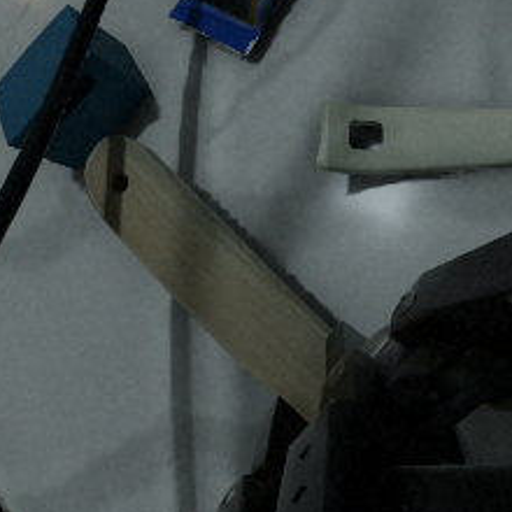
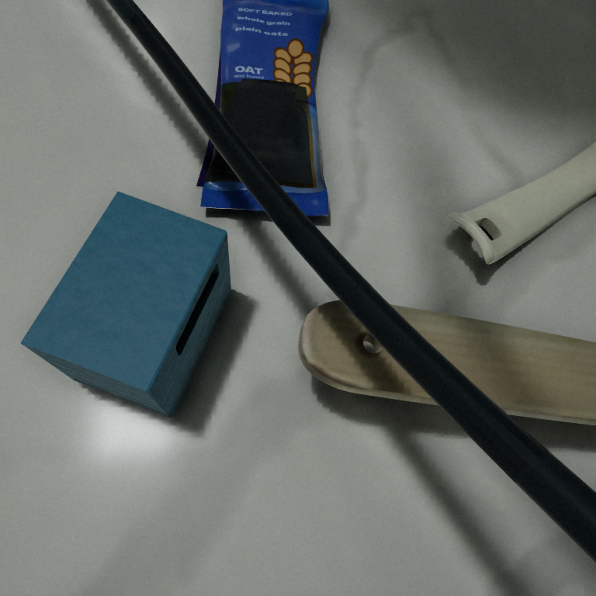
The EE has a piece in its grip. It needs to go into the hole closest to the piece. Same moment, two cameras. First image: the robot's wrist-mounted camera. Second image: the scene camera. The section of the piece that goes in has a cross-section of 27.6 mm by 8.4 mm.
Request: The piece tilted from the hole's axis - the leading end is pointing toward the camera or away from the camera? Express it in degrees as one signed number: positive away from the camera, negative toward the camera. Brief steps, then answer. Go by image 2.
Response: If it were straight, the piece would be seen about 89° from end-on
It's seen about 95° from end-on
Its tail end leans 95 - 89 = 6° away from the camera, so its leading end points toward the camera
=> -6

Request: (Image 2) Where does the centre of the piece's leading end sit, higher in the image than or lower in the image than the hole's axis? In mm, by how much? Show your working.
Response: Leading end at x=299, y=335, hole at x=198, y=308
Gap along the axis ≈ 30.4 mm
Pushed straight in, it lands at x=203, y=299
Its miss has a component of 10.1 px up in the image
Scale that way ≈ 3.39 px/mm
Offset = 10.1 / 3.39 = 3.0 mm
=> higher, 3.0 mm

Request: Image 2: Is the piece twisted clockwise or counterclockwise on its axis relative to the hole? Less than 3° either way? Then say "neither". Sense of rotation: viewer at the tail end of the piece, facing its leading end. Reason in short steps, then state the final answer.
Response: Across its leading end, its midline runs from x=296, y=355 to x=302, y=315
Matched to the hole, that would run from x=296, y=355 to x=302, y=315
So it's rolled about 0°
=> neither
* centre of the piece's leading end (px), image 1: x=99, y=151
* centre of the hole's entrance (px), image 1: x=67, y=103
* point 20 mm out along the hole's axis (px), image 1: x=82, y=137
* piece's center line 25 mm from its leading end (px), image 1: x=135, y=193
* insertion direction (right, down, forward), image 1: [-0.58, -0.78, 0.25]
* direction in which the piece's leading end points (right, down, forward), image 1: [-0.73, -0.64, 0.24]
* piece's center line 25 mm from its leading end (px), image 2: x=381, y=349
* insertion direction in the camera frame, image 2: [-0.94, -0.35, 0.04]
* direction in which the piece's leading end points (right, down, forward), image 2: [-0.98, -0.18, -0.06]
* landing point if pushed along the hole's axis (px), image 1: x=74, y=97
